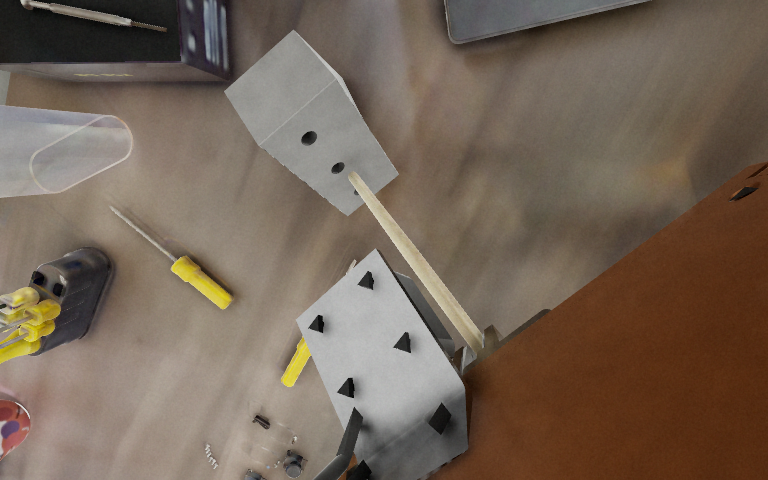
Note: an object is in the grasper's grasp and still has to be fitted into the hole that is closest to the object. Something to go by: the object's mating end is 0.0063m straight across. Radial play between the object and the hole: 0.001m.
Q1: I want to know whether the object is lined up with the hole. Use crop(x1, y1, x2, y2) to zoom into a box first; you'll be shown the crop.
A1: crop(300, 120, 400, 220)
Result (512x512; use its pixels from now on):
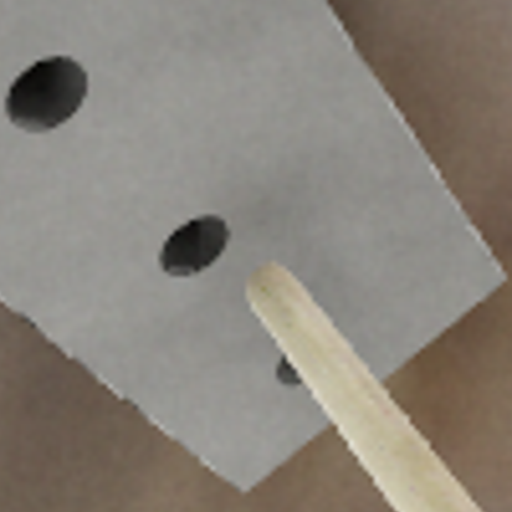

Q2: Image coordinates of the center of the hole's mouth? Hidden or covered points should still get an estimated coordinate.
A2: (194, 246)

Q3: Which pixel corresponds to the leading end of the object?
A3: (260, 274)

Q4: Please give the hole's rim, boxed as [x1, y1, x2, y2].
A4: [160, 216, 228, 276]

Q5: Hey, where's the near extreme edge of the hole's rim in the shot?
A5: (179, 227)

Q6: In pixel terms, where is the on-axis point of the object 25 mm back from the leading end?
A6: (382, 437)

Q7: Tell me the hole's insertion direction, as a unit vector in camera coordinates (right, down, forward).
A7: [-0.54, -0.73, 0.41]

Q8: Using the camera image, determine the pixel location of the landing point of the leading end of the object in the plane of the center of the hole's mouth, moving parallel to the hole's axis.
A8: (230, 235)

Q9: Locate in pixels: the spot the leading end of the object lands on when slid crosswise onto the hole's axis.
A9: (224, 286)

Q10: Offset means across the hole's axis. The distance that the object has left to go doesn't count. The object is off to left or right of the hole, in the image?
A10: Right

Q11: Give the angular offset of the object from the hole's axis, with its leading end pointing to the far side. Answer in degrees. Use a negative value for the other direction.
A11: 0

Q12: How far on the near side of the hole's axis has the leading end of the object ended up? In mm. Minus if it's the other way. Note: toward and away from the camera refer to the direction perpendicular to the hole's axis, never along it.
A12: -2

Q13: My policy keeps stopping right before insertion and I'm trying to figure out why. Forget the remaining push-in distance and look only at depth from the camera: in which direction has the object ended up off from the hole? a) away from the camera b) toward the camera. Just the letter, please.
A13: a
